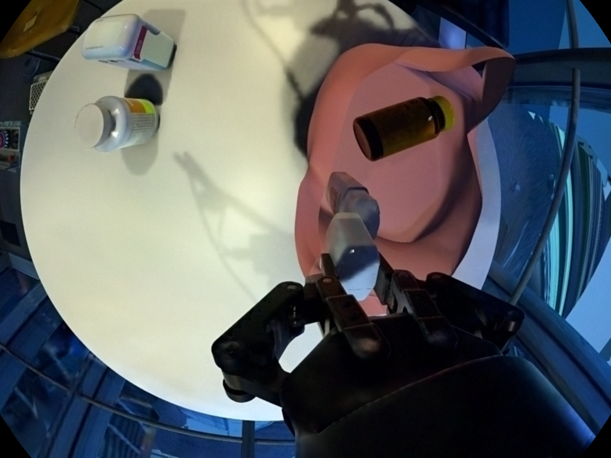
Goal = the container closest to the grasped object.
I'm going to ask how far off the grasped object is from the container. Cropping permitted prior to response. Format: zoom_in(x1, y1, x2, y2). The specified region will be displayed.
zoom_in(280, 160, 390, 270)
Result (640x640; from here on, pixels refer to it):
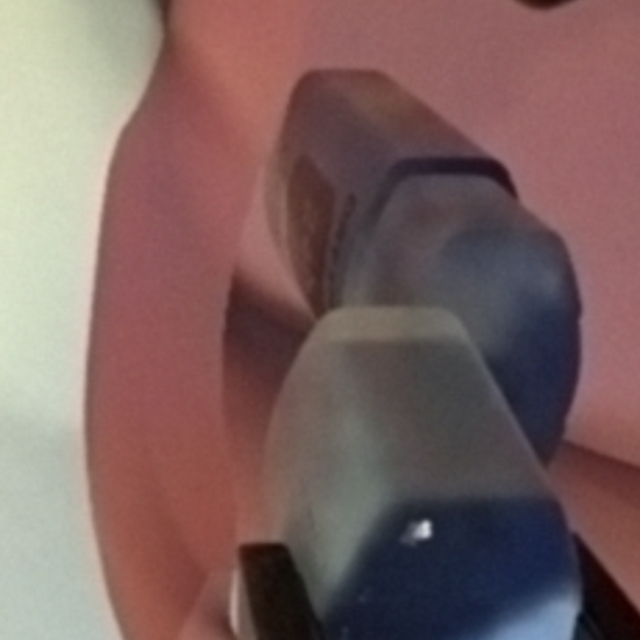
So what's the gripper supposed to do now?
Swing the grasped object's tail end 2° right and 5° up in the image, pivoting on its leading end. Shift the grasped object 16.0 mm right and 10.9 mm up in the image. Then push it straight on.
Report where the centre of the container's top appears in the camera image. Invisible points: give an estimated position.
(491, 373)
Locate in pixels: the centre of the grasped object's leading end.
(374, 461)
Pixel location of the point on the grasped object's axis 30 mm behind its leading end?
(420, 599)
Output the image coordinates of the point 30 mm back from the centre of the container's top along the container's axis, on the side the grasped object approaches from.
(568, 475)
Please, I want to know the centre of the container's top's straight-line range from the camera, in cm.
19.2 cm
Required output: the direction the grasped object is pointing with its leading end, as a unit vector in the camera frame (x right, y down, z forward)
[-0.04, -0.49, 0.87]
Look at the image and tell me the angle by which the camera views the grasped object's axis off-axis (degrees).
34°
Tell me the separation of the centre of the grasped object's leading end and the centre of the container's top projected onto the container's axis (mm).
2.7 mm
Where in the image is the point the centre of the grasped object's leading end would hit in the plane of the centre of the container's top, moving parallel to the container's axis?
(369, 452)
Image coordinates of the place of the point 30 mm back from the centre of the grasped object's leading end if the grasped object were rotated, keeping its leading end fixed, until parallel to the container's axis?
(432, 578)
